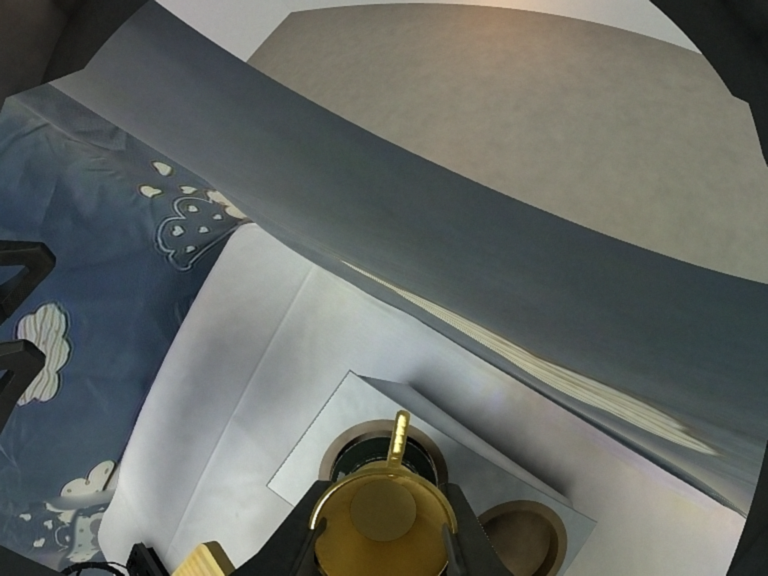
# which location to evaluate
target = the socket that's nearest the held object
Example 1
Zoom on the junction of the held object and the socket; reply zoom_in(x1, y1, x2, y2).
zoom_in(270, 336, 510, 576)
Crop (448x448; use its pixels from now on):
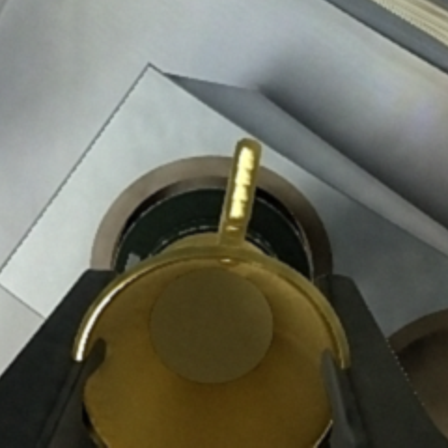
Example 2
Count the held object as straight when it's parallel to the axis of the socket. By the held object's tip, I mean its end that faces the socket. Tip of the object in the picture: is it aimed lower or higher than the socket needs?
lower
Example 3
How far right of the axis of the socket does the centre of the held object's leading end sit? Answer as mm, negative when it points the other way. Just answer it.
+0.2
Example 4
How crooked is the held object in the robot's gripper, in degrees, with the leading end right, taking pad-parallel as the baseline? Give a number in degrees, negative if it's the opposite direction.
-1
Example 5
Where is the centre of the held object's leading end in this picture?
(212, 283)
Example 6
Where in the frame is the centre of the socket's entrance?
(211, 273)
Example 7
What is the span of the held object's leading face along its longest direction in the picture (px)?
200 px
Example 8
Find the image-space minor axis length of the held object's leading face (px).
188 px
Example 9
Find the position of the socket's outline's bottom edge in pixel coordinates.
(211, 365)
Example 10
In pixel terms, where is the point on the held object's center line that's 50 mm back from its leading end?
(211, 316)
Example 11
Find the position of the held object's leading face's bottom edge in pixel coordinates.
(212, 377)
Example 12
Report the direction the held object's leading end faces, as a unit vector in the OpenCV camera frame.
[0.00, 0.40, 0.92]
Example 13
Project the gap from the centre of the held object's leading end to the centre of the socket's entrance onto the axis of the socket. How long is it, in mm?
Unclear when looking along the axis: about 7 to 27 mm. A look from the side would help.
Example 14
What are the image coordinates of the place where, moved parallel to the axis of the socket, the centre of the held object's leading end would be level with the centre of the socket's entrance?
(212, 274)
